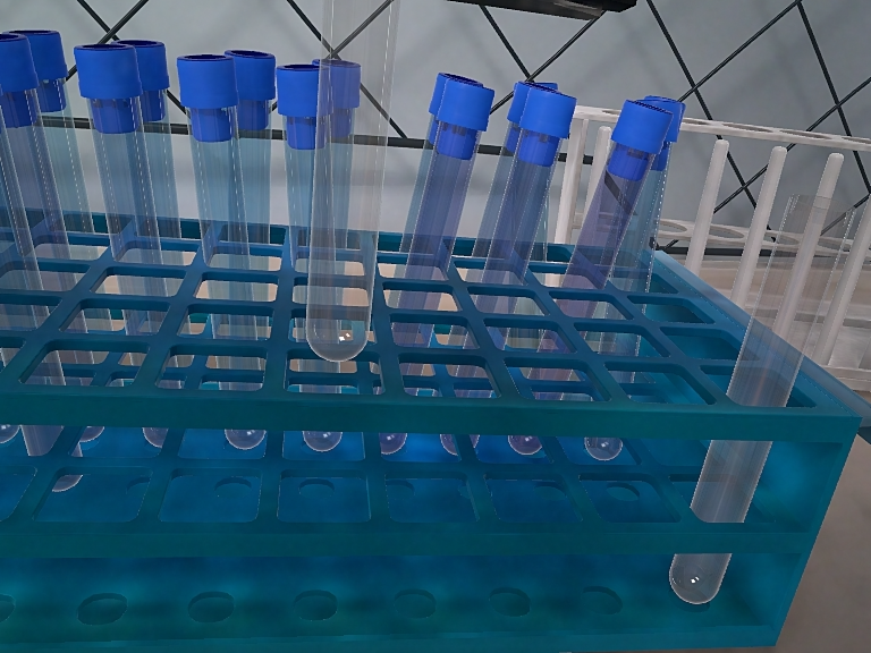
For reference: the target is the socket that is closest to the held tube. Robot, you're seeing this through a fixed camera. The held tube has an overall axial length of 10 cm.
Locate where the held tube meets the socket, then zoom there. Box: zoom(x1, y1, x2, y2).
zoom(150, 30, 550, 430)
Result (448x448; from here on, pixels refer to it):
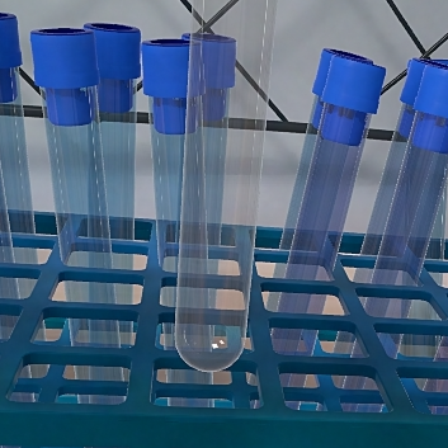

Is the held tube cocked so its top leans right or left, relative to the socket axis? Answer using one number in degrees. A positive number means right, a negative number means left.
1

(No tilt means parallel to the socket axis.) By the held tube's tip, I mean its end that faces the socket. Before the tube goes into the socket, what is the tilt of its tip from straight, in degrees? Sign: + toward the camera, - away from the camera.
-3°

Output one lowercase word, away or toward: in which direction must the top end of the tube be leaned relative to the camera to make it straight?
away

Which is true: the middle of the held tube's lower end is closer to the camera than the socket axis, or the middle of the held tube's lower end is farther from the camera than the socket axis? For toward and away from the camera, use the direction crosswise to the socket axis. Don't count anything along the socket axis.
closer
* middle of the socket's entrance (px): (206, 381)
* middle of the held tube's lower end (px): (207, 367)
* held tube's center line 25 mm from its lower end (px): (218, 228)
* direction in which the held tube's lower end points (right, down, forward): [-0.12, 0.89, 0.44]
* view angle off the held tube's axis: 61 degrees
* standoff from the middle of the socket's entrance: 4 mm
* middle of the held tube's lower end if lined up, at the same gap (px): (207, 360)
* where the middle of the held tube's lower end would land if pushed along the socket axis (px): (206, 389)
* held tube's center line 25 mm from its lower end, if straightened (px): (216, 225)
